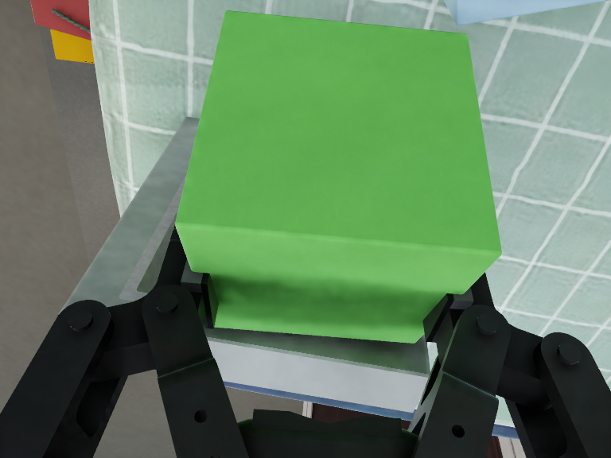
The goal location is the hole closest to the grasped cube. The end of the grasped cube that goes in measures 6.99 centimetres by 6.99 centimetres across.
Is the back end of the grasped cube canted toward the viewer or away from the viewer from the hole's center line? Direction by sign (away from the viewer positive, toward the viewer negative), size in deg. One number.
-22

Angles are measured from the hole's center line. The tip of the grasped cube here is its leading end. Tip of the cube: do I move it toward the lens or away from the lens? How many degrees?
Toward the lens, 22°

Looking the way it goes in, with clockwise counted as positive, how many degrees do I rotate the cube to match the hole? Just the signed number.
+4

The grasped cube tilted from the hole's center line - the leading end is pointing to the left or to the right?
right

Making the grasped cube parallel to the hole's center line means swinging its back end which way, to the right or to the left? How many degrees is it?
right, 2°

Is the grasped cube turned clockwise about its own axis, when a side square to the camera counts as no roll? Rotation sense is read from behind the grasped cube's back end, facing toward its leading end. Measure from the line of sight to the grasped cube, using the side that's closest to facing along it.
no

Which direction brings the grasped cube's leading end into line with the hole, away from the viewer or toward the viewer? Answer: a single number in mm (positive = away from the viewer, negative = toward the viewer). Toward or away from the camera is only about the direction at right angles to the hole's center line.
15

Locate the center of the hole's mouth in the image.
(251, 243)

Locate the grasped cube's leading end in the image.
(319, 244)

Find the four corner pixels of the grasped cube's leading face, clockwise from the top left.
(238, 160), (409, 176), (415, 345), (210, 327)

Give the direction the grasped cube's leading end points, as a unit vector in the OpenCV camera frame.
[-0.06, 0.47, 0.88]

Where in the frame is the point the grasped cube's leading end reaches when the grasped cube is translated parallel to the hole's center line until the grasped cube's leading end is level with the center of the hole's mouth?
(312, 277)
